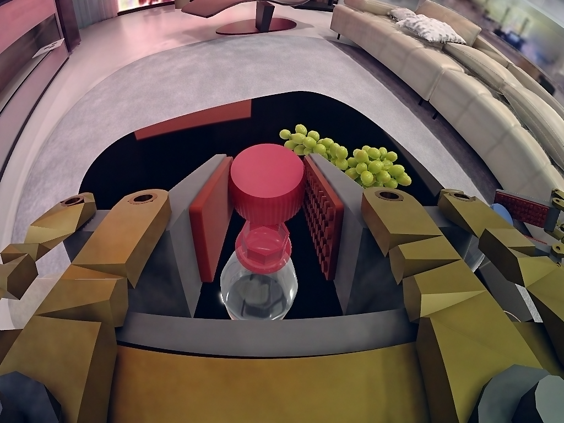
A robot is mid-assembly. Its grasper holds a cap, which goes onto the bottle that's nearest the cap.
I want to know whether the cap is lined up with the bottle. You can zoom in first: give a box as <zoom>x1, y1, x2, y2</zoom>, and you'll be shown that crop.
<zoom>180, 110, 340, 270</zoom>
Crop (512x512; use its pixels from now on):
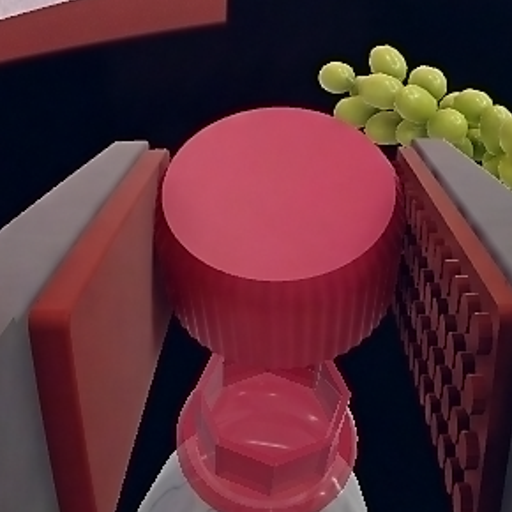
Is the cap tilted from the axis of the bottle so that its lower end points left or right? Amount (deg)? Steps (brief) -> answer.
Lower end at (280, 268)
10 mm back along its center line: (279, 219)
If it were straight, that would be at (286, 218)
The difference has a component of 7.1 px left
At about 8.27 px/mm, that's 7.1 / 8.27 = 0.9 mm
Its upper end leans asin(0.9 / 10) = 5° that way, so its lower end points right
Answer: right, 5°
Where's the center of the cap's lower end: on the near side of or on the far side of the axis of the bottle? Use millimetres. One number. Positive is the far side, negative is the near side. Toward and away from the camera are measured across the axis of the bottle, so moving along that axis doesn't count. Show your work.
Lower end at (280, 268), bottle at (272, 393)
Gap along the axis ≈ 29.0 mm
Pushed straight on, it lands at (268, 378)
Its miss has a component of 14.4 px to the far side
Scale that way ≈ 5.48 px/mm
Offset = 14.4 / 5.48 = 2.6 mm
Answer: 2.6
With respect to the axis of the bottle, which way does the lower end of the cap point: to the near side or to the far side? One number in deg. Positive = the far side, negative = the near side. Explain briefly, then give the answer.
If it were straight, the cap would be seen about 38° from end-on
It's seen about 37° from end-on
Its upper end leans 38 - 37 = 1° to the near side, so its lower end points to the far side
Answer: 1
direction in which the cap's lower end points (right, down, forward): [-0.03, 0.54, 0.84]
